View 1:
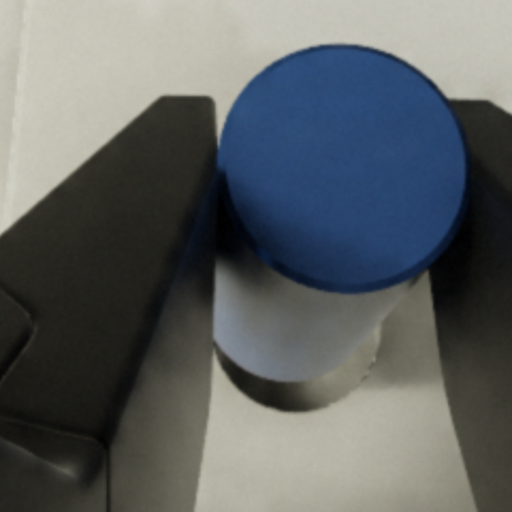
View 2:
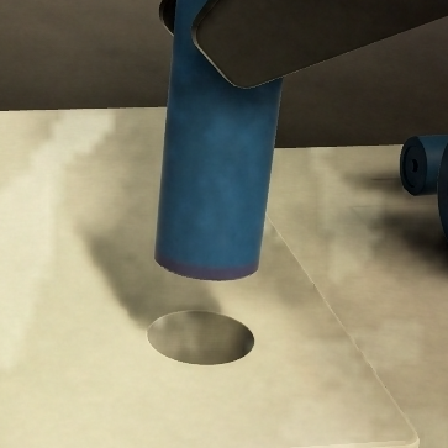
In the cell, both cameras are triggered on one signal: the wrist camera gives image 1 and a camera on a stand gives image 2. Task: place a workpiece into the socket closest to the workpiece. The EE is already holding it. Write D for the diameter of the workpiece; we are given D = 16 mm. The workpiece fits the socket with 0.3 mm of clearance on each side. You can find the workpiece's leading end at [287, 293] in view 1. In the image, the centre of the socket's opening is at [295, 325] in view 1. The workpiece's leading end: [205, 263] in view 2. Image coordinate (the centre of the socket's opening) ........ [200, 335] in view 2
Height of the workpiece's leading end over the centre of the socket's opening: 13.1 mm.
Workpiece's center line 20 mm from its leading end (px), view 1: [306, 252]
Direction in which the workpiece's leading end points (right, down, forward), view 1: [-0.03, 0.37, 0.93]
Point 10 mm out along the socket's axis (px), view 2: [204, 280]
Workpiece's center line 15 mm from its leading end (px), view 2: [216, 168]
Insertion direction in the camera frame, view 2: [-0.01, 0.89, 0.45]
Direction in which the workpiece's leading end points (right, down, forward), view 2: [-0.06, 0.94, 0.35]
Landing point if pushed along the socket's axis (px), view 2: [200, 337]
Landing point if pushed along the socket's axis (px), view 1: [291, 323]

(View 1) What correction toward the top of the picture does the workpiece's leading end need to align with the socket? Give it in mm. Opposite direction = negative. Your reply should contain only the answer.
0

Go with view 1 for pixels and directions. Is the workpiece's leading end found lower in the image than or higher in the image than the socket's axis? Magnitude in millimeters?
0 mm

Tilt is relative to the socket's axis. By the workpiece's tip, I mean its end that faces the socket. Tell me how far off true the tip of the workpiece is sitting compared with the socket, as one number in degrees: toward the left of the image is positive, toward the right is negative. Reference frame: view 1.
6.0°

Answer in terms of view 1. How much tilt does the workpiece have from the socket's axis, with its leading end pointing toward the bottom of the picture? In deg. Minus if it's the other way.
-3.8

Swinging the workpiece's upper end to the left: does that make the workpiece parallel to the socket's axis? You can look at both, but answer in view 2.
Yes

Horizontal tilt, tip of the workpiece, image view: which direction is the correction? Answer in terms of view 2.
Right

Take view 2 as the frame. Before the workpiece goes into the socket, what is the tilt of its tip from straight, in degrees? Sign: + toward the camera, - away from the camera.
+6.8°

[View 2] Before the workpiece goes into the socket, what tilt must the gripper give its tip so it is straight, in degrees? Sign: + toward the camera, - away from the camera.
-6.8°
